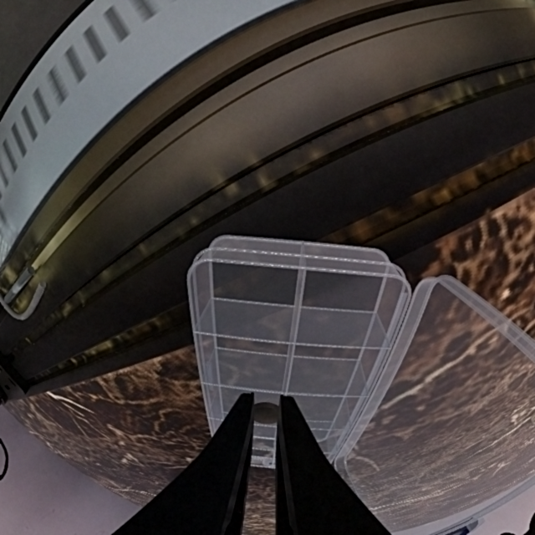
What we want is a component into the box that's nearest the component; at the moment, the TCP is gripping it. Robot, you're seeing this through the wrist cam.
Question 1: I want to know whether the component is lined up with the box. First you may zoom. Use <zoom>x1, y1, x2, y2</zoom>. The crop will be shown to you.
<zoom>150, 310, 360, 520</zoom>
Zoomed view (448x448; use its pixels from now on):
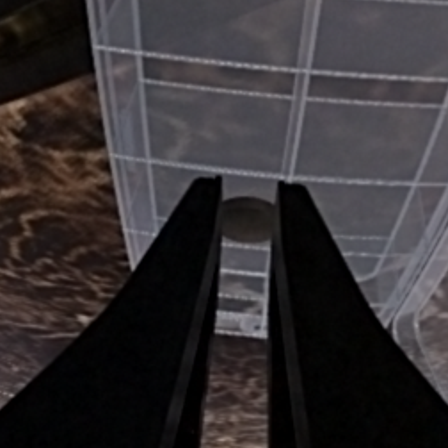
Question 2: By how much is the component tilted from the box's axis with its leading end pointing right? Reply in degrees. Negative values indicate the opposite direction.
-2
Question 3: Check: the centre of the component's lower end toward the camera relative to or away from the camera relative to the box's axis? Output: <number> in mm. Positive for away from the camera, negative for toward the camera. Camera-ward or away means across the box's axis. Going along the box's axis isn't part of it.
-3.0
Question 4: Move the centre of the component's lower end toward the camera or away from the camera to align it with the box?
away
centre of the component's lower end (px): [248, 209]
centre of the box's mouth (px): [199, 208]
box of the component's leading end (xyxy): [215, 191, 281, 227]
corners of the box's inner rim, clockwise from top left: [113, 156], [288, 178], [275, 249], [126, 229]
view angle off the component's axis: 56°
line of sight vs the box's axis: 56°
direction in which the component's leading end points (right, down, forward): [0.07, -0.44, 0.89]
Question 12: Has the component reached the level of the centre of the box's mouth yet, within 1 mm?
yes
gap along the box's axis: 0.7 mm
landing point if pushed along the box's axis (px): [248, 206]
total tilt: 2°
